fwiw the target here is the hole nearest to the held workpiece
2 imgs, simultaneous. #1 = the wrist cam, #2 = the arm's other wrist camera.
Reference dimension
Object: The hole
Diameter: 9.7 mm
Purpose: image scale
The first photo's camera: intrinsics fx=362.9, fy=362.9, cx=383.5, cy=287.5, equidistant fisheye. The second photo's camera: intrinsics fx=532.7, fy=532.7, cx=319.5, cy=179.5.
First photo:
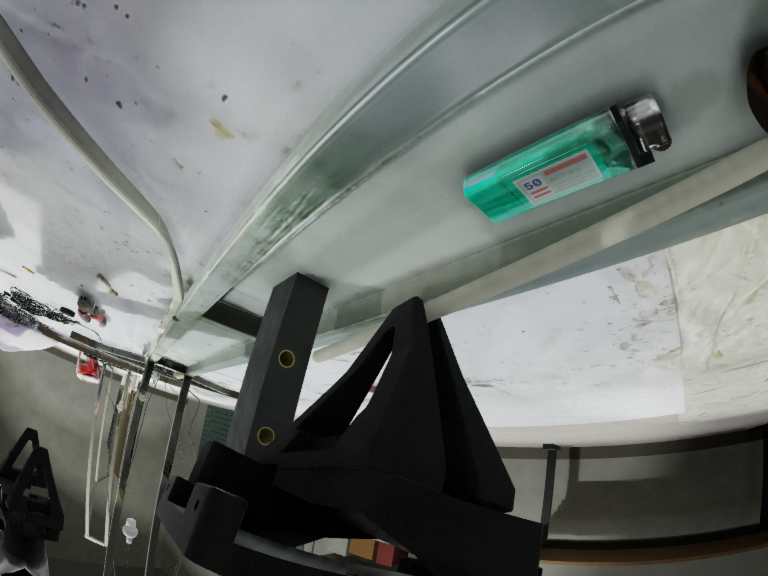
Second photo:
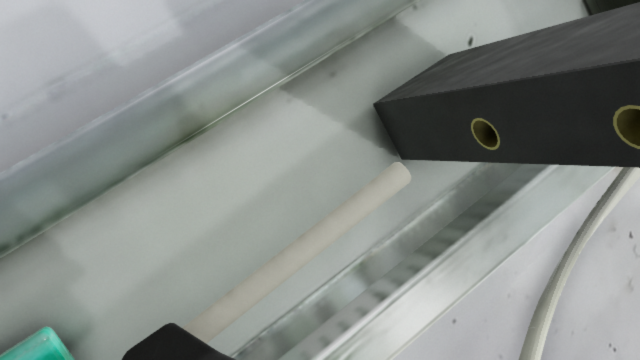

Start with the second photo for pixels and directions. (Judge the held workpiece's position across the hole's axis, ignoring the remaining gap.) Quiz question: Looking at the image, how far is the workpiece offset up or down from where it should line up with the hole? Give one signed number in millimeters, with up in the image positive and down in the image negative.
+5 mm

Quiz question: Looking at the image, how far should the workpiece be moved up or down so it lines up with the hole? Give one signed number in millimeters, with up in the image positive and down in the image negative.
-5 mm

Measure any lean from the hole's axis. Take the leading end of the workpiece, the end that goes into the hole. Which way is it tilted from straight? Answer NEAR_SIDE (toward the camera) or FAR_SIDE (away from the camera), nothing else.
NEAR_SIDE

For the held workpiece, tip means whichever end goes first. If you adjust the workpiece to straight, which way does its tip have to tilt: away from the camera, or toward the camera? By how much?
Away from the camera, 5.2 degrees

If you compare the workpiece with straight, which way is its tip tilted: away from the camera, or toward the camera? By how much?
Toward the camera, 5.2 degrees

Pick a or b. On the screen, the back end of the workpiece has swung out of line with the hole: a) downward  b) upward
a

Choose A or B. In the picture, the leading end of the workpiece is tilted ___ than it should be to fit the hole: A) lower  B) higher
B
